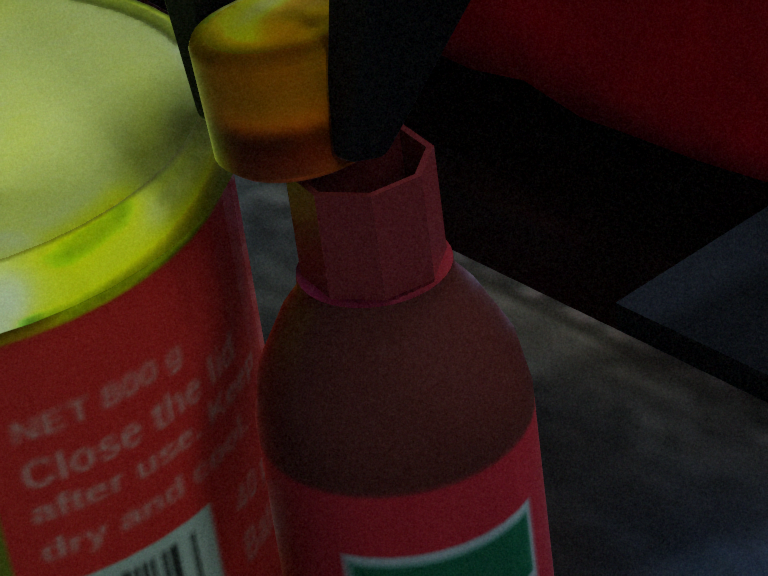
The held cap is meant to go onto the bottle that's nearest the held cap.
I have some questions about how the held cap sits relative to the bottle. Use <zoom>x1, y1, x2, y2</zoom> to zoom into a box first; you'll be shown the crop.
<zoom>100, 0, 490, 390</zoom>
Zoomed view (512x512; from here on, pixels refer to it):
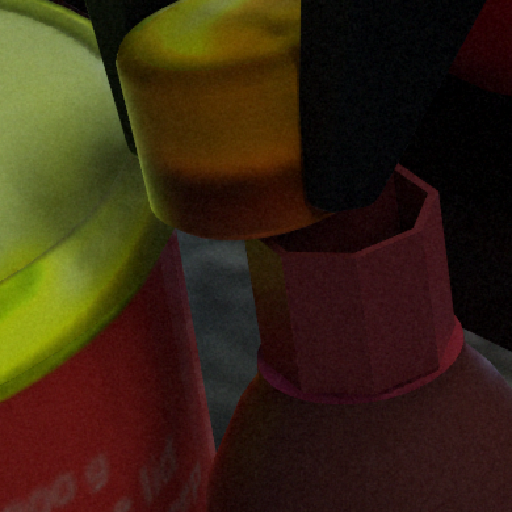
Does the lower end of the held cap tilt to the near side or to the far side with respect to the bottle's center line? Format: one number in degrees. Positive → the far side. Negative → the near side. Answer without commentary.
-4
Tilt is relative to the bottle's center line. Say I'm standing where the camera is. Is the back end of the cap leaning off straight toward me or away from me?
Away
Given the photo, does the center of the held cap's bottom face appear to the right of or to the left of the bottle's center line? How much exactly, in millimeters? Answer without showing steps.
Left, 10 mm
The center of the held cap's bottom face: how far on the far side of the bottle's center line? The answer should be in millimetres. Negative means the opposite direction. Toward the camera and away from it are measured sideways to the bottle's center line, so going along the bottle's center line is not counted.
+5
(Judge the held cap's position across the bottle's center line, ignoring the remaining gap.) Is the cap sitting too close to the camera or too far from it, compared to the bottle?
Too far
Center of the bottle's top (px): (340, 209)
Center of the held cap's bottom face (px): (267, 190)
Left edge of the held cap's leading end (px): (156, 213)
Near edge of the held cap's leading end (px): (273, 240)
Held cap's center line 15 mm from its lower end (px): (246, 98)
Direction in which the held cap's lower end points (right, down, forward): [0.19, 0.86, 0.48]
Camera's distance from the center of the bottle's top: 53.6 cm
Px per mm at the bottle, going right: 6.9
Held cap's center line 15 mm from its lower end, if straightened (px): (253, 100)
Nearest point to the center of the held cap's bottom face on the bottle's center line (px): (338, 196)
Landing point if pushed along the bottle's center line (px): (269, 203)
